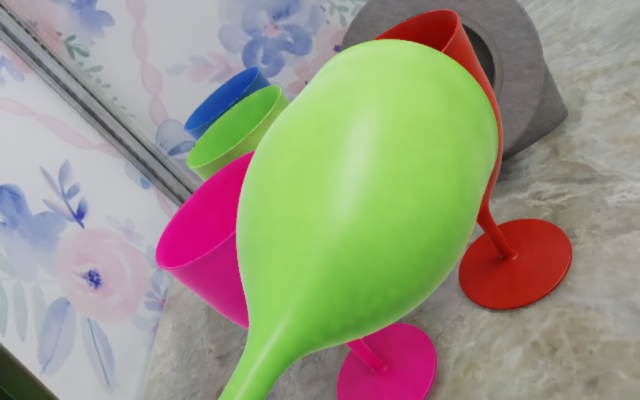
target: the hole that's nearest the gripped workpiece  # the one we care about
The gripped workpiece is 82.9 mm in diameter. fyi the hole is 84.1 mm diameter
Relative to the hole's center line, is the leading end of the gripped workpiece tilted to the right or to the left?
Right
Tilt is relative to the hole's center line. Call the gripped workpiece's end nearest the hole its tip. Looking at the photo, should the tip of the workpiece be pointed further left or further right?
It should be pointed further left.
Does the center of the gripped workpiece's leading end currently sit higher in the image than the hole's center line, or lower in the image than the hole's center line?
Lower
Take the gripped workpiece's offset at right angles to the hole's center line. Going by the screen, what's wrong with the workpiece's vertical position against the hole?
It's low
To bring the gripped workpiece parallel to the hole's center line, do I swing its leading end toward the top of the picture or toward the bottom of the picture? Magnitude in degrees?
14° down
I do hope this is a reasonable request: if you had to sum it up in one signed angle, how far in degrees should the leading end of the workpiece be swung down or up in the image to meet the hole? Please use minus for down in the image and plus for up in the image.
-14°
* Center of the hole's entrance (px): [433, 80]
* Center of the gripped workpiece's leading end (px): [393, 139]
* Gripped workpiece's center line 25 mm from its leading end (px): [375, 169]
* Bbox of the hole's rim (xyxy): [375, 18, 495, 138]
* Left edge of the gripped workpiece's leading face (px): [301, 129]
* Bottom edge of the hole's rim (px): [429, 138]
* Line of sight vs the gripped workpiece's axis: 31°
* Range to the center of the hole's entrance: 37.8 cm
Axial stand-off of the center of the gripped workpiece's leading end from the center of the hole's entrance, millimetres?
Unclear from nearly end-on: roughly 158 to 197 mm. A side view would settle it.
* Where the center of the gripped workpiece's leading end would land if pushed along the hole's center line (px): [429, 87]
